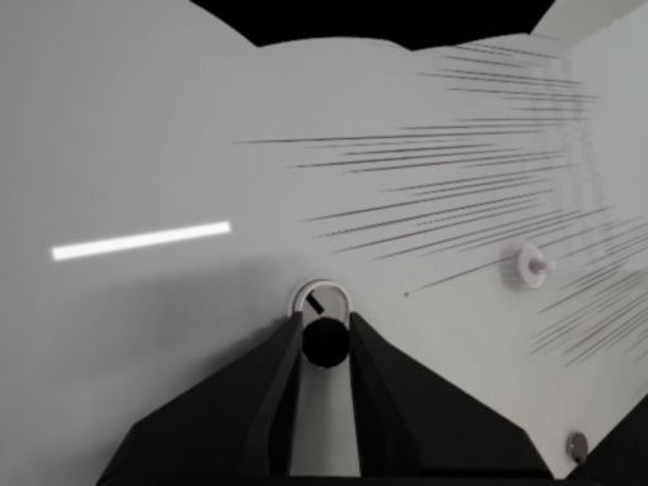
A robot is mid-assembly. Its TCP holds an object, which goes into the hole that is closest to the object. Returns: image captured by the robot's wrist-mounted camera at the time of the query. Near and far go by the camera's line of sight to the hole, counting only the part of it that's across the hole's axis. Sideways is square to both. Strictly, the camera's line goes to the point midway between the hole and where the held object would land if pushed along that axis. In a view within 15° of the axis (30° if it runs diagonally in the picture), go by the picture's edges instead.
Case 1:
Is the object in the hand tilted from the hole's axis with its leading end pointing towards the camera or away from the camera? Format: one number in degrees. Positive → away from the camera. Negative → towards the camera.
+25
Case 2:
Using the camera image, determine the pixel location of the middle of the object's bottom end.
(325, 341)
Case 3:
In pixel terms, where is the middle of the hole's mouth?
(326, 311)
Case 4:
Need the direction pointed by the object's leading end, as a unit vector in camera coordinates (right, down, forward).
[0.00, 0.15, 0.99]
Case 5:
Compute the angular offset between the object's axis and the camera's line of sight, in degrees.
10
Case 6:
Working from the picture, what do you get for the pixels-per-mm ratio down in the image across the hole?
2.4
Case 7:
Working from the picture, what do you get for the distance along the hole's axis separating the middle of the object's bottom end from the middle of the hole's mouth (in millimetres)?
5
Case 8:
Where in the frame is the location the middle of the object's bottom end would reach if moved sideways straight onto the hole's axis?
(331, 312)
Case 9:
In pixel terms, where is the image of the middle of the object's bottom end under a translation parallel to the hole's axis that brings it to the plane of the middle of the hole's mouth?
(321, 339)
